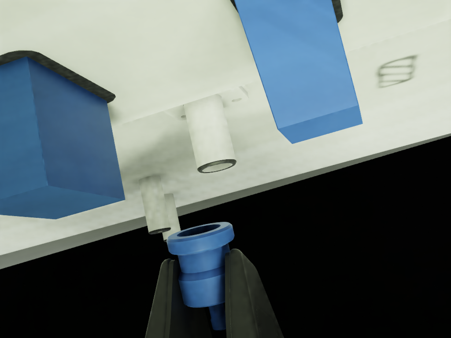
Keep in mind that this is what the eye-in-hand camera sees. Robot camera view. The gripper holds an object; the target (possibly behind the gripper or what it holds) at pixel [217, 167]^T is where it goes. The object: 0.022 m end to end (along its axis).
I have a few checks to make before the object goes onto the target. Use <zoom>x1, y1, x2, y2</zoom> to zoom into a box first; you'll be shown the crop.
<zoom>80, 98, 320, 338</zoom>
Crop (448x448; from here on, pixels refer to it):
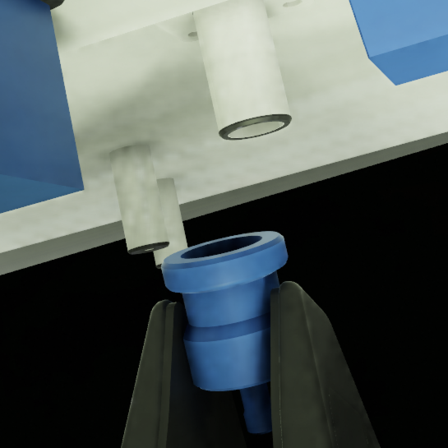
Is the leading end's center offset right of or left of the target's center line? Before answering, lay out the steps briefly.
Leading end at (221, 246), target at (256, 130)
Gap along the axis ≈ 11.3 mm
Pushed straight on, it lands at (201, 153)
Its miss has a component of 58.4 px left
Scale that way ≈ 8.67 px/mm
Offset = 58.4 / 8.67 = 6.7 mm
Final answer: Left
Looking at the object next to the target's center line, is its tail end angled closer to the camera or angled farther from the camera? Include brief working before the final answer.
If it were straight, the object would be seen about 84° from end-on
It's seen about 99° from end-on
Its tail end leans 99 - 84 = 15° farther from the camera, so its leading end points closer to the camera
Final answer: Farther
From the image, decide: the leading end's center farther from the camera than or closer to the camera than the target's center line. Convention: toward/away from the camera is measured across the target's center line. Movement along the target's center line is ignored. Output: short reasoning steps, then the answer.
Leading end at (221, 246), target at (256, 130)
Gap along the axis ≈ 11.3 mm
Pushed straight on, it lands at (201, 153)
Its miss has a component of 11.1 px farther from the camera
Scale that way ≈ 1.72 px/mm
Offset = 11.1 / 1.72 = 6.5 mm
Final answer: Farther
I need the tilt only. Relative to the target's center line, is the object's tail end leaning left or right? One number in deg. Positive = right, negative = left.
0
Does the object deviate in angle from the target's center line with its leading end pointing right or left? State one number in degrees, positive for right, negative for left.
0
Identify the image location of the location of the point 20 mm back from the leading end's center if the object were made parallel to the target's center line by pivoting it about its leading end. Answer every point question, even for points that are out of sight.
(258, 420)
